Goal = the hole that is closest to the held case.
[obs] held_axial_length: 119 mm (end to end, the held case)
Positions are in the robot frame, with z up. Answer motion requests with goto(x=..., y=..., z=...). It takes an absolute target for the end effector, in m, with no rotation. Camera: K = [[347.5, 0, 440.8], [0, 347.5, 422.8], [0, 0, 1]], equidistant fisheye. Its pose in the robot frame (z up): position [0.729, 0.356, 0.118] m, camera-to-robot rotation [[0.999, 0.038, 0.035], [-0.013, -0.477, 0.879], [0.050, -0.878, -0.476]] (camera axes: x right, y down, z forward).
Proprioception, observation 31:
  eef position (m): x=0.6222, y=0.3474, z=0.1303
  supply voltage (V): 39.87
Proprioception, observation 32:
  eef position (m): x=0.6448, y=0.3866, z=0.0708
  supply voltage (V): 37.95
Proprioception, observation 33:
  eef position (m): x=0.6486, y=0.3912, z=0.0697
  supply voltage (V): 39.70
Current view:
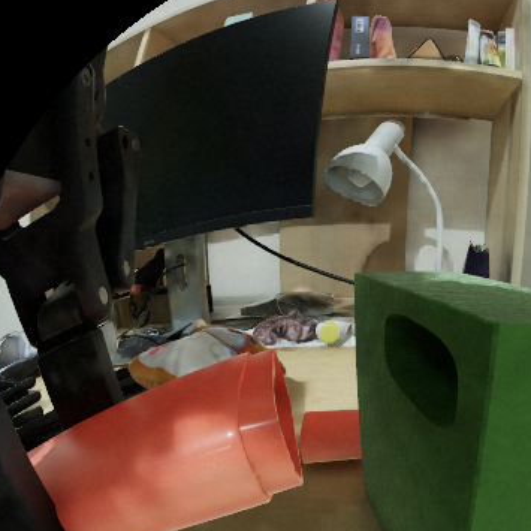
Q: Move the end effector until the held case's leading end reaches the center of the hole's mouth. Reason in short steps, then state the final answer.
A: Now at x=0.6486, y=0.3912, z=0.0697
Move by x=0.0244, y=0.0192, z=0.0025
x: 0.6486 + 0.0244 = 0.6730
y: 0.3912 + 0.0192 = 0.4104
z: 0.0697 + 0.0025 = 0.0722
=> goto(x=0.6730, y=0.4104, z=0.0722)
